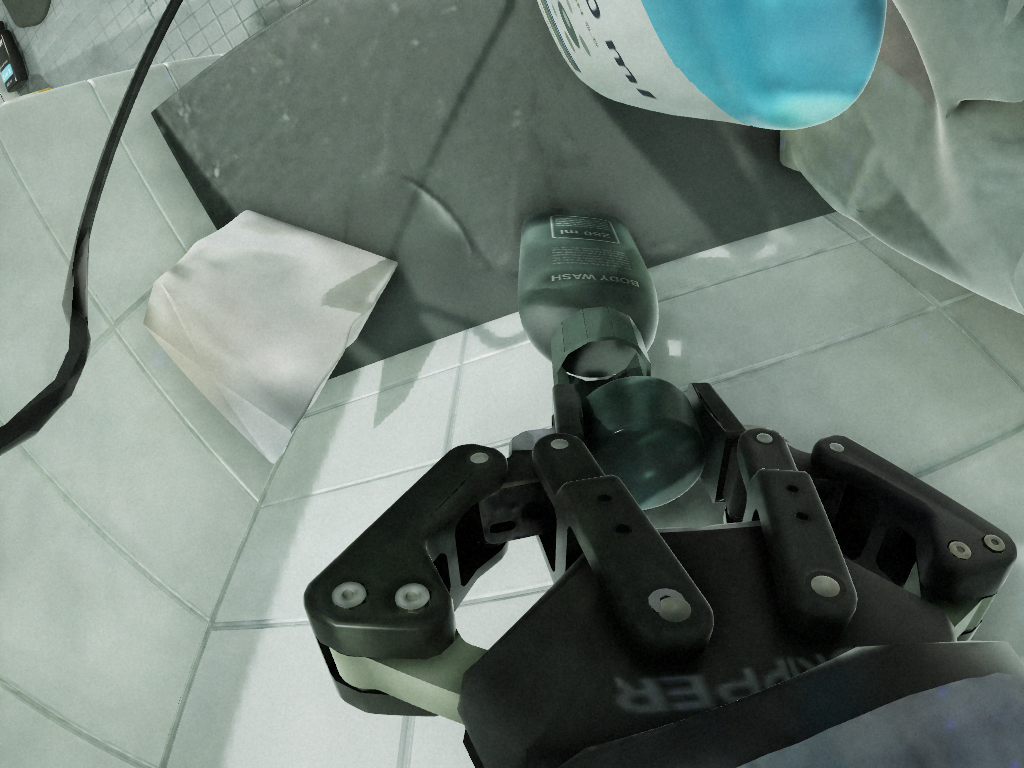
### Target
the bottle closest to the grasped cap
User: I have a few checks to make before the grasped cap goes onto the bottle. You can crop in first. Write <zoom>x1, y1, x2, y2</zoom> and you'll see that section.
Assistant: <zoom>510, 290, 740, 520</zoom>
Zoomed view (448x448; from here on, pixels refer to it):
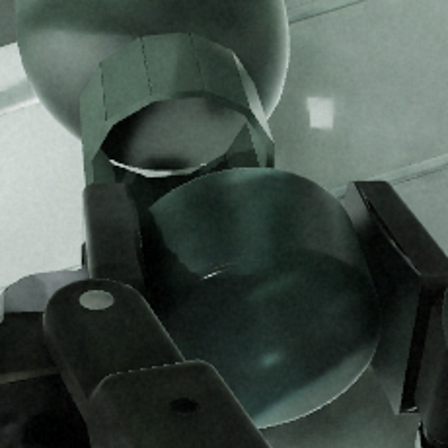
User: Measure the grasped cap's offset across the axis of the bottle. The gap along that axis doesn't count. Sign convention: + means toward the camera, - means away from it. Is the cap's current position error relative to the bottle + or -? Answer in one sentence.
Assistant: The error is -.
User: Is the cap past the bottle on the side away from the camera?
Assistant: Yes
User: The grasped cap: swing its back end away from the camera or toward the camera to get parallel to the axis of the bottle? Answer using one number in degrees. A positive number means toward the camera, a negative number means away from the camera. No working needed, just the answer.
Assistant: -1
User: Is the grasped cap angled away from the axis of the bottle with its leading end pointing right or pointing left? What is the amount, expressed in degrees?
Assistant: 0 degrees
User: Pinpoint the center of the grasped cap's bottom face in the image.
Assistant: [238, 252]
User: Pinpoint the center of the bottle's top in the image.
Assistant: [180, 173]
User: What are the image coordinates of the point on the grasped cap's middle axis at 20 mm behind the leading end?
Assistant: [259, 338]
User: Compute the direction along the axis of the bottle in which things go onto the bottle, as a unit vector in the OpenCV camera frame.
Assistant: [0.02, -0.59, 0.81]
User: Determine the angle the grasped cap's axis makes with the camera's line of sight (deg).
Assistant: 40 degrees
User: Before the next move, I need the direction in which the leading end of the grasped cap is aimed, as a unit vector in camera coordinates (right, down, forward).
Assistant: [0.02, -0.57, 0.82]
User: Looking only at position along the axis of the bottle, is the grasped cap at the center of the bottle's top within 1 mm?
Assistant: No
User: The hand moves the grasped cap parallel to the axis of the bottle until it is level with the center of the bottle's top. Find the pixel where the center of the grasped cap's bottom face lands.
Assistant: [225, 198]
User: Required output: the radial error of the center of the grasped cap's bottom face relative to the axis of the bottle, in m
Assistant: 0.0100 m
